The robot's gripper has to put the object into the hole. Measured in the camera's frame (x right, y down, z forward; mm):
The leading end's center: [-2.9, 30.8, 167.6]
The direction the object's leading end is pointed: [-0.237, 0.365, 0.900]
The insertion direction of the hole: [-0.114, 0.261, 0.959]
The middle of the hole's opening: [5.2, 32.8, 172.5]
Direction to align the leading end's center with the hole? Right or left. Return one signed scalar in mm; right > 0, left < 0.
9
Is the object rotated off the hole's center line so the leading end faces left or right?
Left
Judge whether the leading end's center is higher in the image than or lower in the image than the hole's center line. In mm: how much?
1 mm higher
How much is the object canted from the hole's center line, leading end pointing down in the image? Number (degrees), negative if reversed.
7
